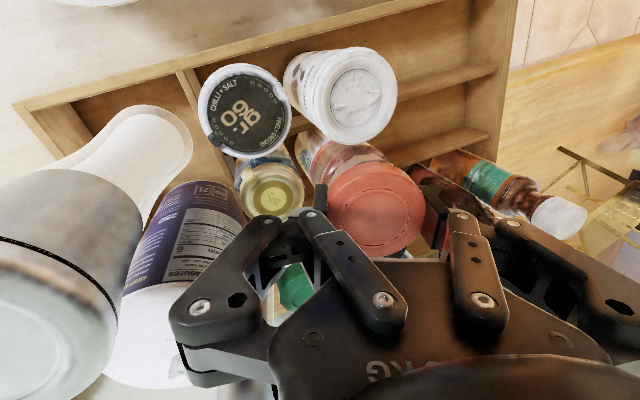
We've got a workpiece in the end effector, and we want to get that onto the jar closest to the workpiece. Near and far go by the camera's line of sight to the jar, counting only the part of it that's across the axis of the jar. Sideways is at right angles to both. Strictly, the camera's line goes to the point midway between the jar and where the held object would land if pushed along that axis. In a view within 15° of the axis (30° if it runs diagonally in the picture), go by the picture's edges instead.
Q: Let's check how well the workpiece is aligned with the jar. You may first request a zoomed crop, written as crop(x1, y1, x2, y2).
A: crop(280, 120, 450, 290)
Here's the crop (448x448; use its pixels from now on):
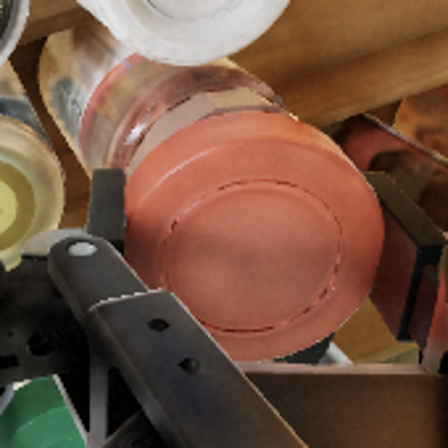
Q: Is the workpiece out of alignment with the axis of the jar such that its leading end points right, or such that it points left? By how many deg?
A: Right, 11°
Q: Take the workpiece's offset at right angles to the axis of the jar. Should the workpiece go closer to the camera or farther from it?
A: Farther
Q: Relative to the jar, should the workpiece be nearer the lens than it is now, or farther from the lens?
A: Farther
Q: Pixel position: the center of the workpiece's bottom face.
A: [238, 226]
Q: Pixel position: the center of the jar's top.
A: [232, 198]
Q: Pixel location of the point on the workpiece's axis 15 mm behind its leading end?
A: [250, 263]
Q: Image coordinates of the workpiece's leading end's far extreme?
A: [303, 303]
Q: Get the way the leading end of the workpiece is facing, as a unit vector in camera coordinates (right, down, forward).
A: [0.00, -0.48, 0.88]
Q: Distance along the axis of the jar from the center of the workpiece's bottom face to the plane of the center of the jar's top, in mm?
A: 14.2 mm
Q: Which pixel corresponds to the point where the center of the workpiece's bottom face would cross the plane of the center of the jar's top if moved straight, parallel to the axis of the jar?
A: [213, 198]
